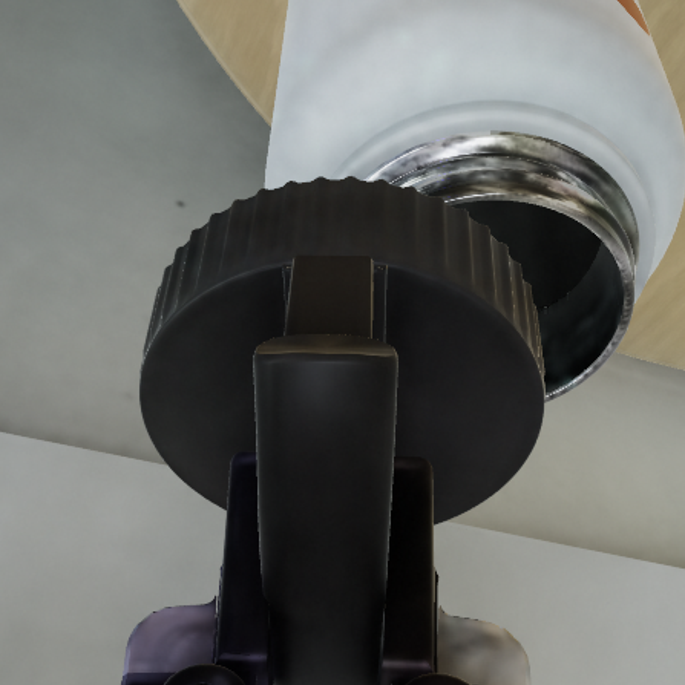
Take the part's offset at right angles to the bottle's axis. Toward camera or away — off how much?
10 mm toward the camera.
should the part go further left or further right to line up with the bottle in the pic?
further right
